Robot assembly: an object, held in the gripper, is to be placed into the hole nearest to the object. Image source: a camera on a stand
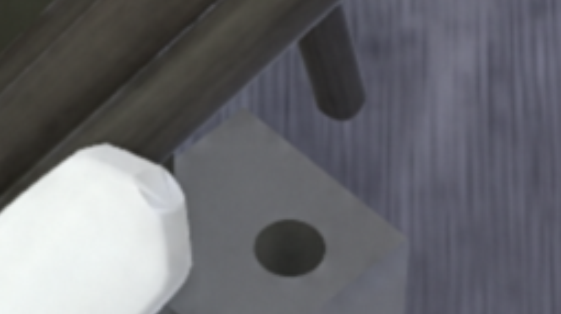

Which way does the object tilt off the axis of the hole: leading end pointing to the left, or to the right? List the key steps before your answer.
Leading end at [343, 106]
10 mm back along its center line: [323, 33]
If it were straight, that would be at [347, 31]
The difference has a component of 24.7 px to the left
At about 12.12 px/mm, that's 24.7 / 12.12 = 2.0 mm
Its top leans asin(2.0 / 10) = 12° that way, so its leading end points to the right
Answer: Right
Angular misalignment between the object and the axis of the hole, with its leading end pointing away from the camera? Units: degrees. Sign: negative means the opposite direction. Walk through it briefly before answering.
Leading end at [343, 106]
10 mm back along its center line: [323, 33]
If it were straight, that would be at [347, 31]
The difference has a component of 2.0 px nearer to the camera
At about 9.26 px/mm, that's 2.0 / 9.26 = 0.2 mm
Its top leans asin(0.2 / 10) = 1° that way, so its leading end points further from the camera
Answer: +1
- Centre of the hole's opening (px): [289, 248]
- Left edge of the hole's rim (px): [253, 246]
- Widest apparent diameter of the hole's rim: 72 px
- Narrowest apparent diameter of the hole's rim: 57 px
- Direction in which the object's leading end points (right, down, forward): [0.23, 0.56, 0.79]
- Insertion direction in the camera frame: [0.03, 0.58, 0.81]
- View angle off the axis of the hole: 37°
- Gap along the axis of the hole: 20.5 mm
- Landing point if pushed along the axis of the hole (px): [336, 250]
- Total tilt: 12°
